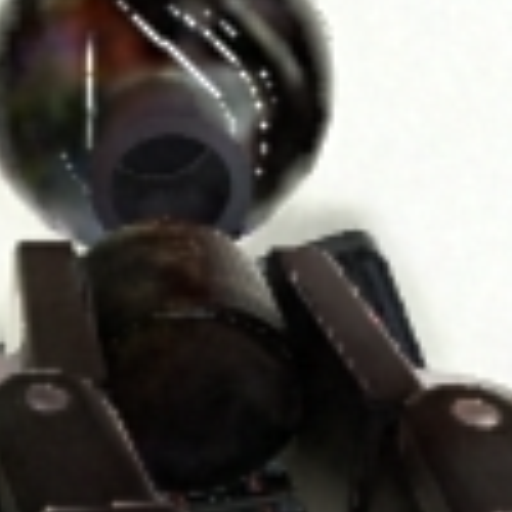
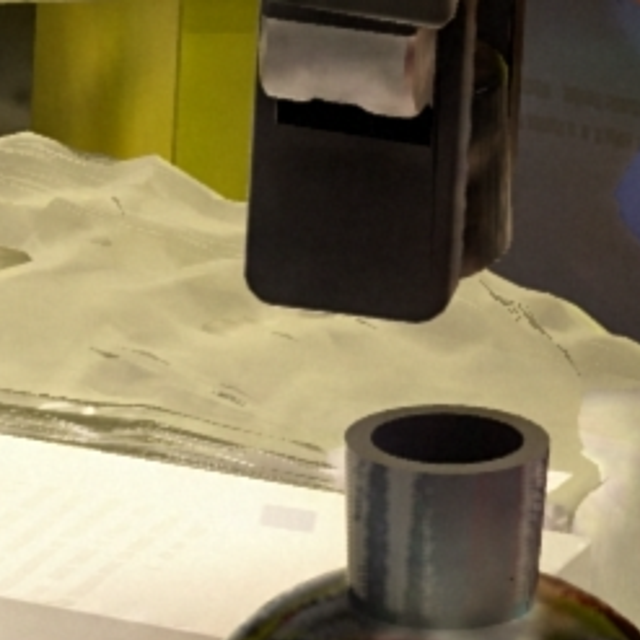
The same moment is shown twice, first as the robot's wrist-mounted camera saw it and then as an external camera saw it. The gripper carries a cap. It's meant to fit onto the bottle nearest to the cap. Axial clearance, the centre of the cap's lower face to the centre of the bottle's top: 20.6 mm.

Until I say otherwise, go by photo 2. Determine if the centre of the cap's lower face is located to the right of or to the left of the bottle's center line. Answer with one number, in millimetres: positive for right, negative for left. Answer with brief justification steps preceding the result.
Leading end at (385, 242), bottle at (447, 437)
Gap along the axis ≈ 20.6 mm
Pushed straight on, it lands at (380, 425)
Its miss has a component of 66.5 px left
Scale that way ≈ 9.34 px/mm
Offset = 66.5 / 9.34 = 7.1 mm
=> -7.1
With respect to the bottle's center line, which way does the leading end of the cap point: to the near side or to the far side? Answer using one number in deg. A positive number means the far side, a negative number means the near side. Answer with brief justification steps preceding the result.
If it were straight, the cap would be seen about 72° from end-on
It's seen about 67° from end-on
Its back end leans 72 - 67 = 5° to the near side, so its leading end points to the far side
=> 5
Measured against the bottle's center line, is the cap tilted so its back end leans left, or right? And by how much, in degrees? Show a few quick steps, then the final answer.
Leading end at (385, 242)
10 mm back along its center line: (383, 156)
If it were straight, that would be at (388, 153)
The difference has a component of 4.6 px left
At about 9.46 px/mm, that's 4.6 / 9.46 = 0.5 mm
Its back end leans asin(0.5 / 10) = 3° that way, so its leading end points right
=> left, 3 degrees
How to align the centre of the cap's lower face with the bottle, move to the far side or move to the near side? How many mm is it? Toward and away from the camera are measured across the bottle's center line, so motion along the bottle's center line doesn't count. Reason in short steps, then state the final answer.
Photo 2: leading end at (385, 242), bottle at (447, 437)
Photo 1: leading end at (159, 311), bottle at (170, 189)
Let g be the gap along the axis, d the offset away from photo 2's camera, and s the offset to the right in photo 2
s ≈ -7.1 mm
In photo 2 it looks 20.6 mm out along the axis: 0.94 g + 0.33 d = 20.6
In photo 1 it looks -4.1 mm across the axis (right is positive): -1.0 d + 0.07 s = -4.1
Solving: g = 20.7 mm, d = 3.6 mm
=> near side, 3.6 mm
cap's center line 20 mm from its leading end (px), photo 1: (189, 406)
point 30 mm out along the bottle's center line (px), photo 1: (189, 296)
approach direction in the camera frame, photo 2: [0.01, 0.93, 0.36]
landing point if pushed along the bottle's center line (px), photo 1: (149, 237)
